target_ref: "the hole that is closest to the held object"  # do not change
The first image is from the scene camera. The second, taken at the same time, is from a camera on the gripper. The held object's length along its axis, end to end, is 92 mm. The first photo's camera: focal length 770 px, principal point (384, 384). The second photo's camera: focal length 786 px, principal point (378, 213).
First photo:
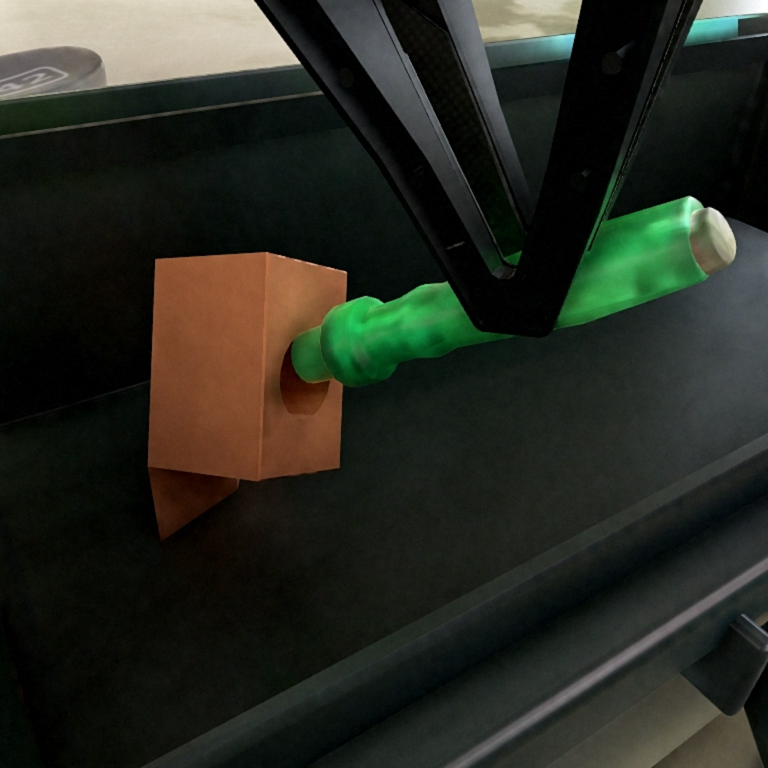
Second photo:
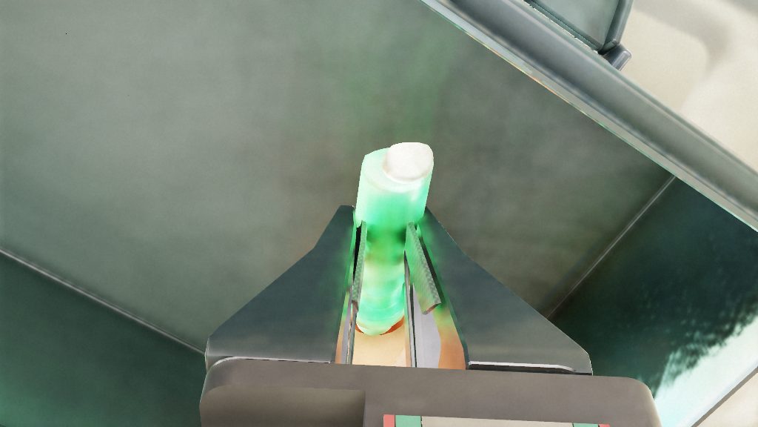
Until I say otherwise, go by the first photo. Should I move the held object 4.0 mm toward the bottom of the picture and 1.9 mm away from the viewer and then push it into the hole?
Not yet. Tilt the held object's rear end 14° toward the bottom of the picture and 8° away from the viewer, pivoting on its leading end. Then make that move, and guide it straight in.
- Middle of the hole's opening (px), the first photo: (306, 375)
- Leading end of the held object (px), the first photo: (307, 357)
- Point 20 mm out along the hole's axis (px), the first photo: (380, 378)
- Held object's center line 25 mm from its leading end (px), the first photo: (391, 331)
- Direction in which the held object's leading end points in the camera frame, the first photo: [-0.76, 0.20, 0.62]
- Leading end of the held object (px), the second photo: (375, 319)
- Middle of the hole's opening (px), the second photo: (376, 311)
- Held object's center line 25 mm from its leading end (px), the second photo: (380, 286)
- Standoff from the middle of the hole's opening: 1.5 mm
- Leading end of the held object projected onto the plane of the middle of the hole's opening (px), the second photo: (374, 321)
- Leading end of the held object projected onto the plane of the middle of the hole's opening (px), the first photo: (302, 357)

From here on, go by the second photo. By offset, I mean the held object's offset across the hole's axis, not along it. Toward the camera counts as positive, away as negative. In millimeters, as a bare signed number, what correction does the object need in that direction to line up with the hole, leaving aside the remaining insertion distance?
-4.4

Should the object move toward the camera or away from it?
away
